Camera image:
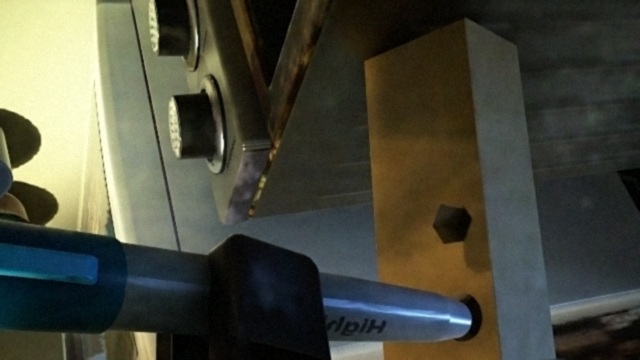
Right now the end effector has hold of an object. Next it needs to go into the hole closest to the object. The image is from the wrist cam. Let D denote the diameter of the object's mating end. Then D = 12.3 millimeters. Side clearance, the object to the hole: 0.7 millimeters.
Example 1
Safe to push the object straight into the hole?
No. Swing the object's back end 4° toward the bottom of the picture, pivoting on its leading end. Shift the object 0.8 mm toward the top of the picture and 7.2 mm to the far side. Then guide it straight in.
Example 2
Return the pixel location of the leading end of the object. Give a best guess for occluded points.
(457, 319)
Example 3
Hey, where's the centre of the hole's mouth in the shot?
(460, 316)
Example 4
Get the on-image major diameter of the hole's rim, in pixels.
50 px
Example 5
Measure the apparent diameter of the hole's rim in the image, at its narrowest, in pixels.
41 px
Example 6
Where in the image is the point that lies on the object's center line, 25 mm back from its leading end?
(395, 313)
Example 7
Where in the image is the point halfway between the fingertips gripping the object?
(235, 274)
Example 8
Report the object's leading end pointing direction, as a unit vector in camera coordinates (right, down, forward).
[0.72, 0.20, 0.67]
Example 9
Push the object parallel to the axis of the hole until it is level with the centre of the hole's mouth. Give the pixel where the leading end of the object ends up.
(483, 319)
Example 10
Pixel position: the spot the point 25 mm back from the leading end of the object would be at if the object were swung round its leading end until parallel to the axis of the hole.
(397, 320)
